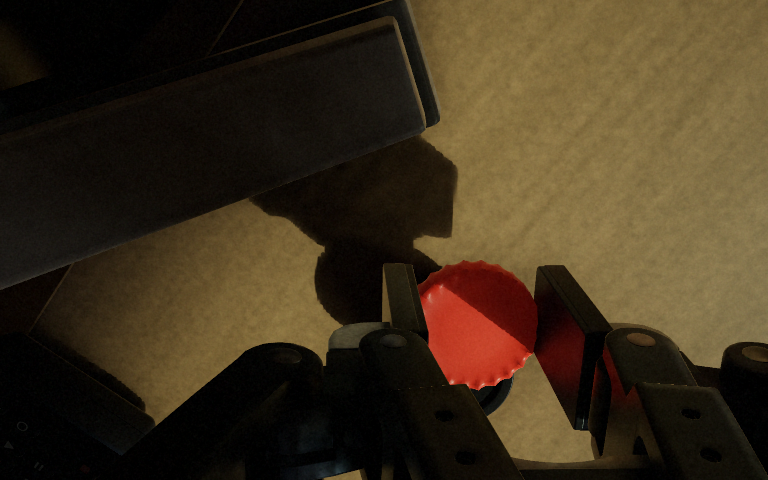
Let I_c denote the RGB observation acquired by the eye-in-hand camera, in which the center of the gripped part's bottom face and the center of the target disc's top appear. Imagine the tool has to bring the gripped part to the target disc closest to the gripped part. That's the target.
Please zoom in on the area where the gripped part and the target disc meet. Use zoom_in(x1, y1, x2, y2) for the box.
zoom_in(180, 80, 580, 480)
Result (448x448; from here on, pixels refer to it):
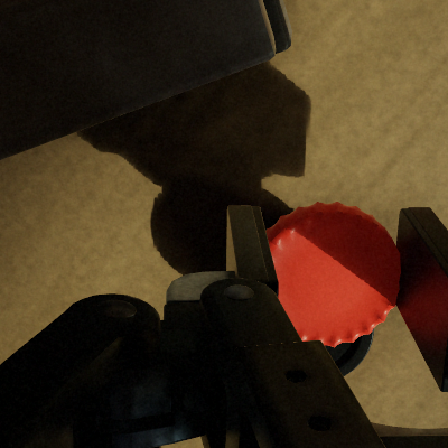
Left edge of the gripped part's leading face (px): [249, 274]
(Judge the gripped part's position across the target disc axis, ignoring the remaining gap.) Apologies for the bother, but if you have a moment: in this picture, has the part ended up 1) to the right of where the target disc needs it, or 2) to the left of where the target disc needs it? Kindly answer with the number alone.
1
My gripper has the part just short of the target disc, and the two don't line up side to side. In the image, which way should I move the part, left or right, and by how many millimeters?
Left, 4.7 mm
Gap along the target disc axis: 4.2 mm
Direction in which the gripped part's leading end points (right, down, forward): [-0.05, -0.34, 0.94]
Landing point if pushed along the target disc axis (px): [323, 259]
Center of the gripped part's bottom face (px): [323, 268]
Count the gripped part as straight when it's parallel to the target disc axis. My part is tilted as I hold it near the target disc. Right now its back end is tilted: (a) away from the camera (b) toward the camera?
b
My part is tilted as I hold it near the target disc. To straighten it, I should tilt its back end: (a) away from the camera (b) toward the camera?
a
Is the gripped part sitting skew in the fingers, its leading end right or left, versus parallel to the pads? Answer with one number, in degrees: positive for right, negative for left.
0
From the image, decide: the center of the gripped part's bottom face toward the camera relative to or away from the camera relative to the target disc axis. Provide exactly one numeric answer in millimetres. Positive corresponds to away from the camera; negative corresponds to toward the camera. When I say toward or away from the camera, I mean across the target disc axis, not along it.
-17.9
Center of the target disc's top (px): [304, 329]
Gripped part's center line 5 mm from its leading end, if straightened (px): [324, 280]
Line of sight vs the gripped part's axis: 28 degrees
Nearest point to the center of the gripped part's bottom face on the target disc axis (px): [304, 339]
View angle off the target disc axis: 33 degrees
